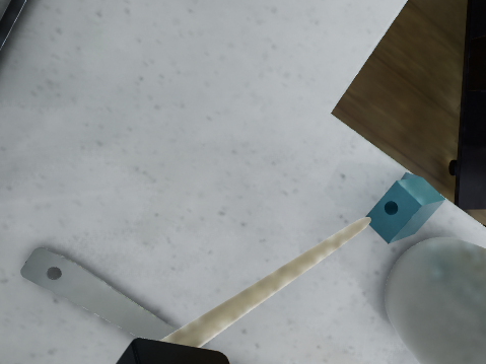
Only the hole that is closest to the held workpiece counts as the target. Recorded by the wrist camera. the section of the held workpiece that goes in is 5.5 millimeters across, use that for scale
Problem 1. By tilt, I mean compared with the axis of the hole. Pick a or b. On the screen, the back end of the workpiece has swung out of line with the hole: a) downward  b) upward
a
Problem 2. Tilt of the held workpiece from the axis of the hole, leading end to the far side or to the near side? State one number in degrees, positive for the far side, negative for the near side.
9
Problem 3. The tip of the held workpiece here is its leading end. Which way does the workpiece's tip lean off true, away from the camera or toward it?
Away
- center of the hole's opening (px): (391, 208)
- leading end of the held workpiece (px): (368, 219)
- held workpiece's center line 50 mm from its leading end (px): (342, 236)
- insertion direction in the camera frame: [0.42, -0.09, 0.90]
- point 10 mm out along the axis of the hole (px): (384, 209)
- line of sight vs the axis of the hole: 21 degrees
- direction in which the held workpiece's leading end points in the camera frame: [0.27, -0.14, 0.95]
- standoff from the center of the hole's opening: 34 mm
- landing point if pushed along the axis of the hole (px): (392, 213)
